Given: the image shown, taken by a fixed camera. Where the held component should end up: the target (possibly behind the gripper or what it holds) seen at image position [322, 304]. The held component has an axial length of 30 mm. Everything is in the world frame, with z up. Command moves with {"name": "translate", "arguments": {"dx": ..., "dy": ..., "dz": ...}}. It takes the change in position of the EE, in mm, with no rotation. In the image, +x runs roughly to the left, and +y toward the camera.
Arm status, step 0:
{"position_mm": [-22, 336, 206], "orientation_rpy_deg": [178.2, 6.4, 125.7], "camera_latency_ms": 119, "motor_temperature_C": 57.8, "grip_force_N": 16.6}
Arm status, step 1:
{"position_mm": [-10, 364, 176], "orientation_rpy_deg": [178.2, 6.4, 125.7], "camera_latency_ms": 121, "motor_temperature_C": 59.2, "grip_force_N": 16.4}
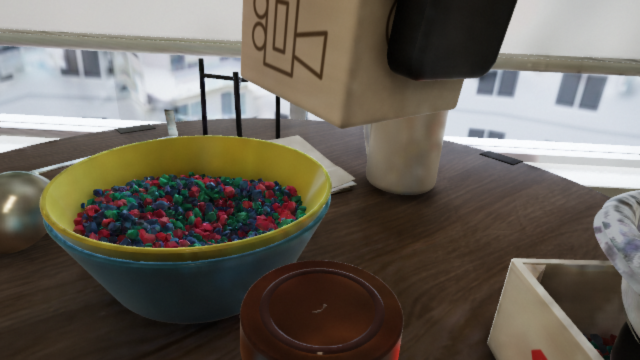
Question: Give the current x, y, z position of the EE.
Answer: [-10, 364, 176]

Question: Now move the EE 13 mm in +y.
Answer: {"name": "translate", "arguments": {"dx": 0, "dy": 13, "dz": 0}}

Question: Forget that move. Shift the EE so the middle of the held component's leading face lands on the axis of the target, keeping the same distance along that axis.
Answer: {"name": "translate", "arguments": {"dx": 1, "dy": -13, "dz": 0}}
